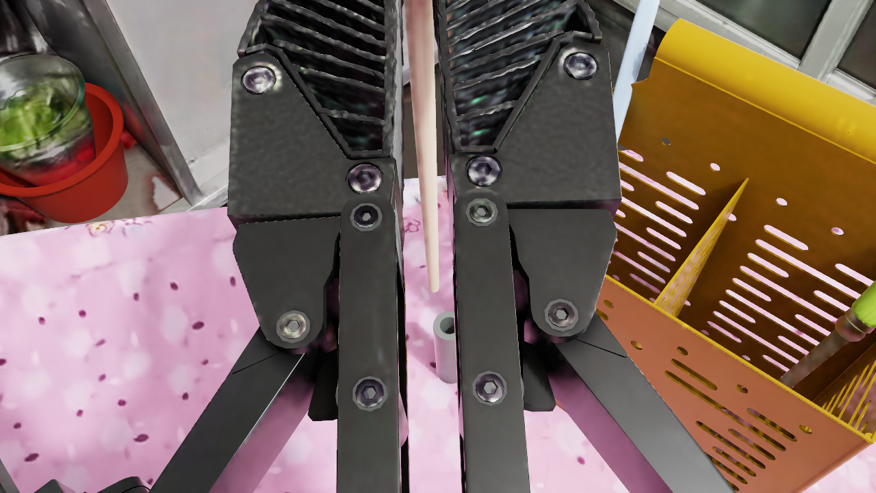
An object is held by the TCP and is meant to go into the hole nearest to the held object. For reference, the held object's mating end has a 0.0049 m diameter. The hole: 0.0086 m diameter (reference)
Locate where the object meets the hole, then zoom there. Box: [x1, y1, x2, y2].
[390, 250, 490, 350]
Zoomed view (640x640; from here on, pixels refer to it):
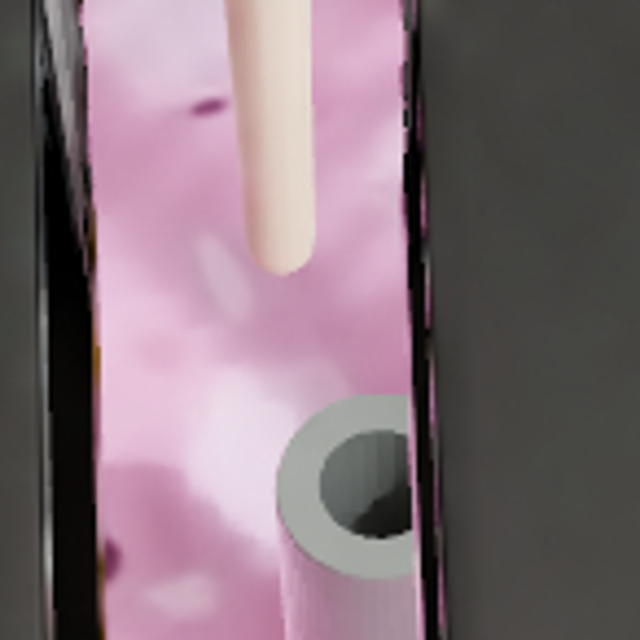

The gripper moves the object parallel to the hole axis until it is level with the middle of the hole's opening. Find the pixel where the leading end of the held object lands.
x=295, y=464

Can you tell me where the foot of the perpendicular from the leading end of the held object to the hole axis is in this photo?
x=370, y=270

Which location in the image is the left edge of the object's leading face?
x=246, y=251

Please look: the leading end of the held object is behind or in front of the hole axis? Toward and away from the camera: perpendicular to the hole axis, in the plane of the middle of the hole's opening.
behind

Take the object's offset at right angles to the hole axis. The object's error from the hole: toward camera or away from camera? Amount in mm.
Away from camera, 2.0 mm.

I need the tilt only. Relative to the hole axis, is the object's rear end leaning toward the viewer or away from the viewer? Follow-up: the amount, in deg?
toward, 6°

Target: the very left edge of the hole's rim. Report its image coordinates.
x=318, y=487

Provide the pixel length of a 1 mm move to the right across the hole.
14.0

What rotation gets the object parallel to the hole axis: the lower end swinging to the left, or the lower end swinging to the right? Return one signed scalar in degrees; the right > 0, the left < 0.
1

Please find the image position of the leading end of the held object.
x=280, y=249

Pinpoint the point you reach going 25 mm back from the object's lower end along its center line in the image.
x=271, y=86

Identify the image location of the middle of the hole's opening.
x=379, y=484

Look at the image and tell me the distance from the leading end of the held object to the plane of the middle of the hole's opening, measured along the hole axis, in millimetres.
31.0 mm
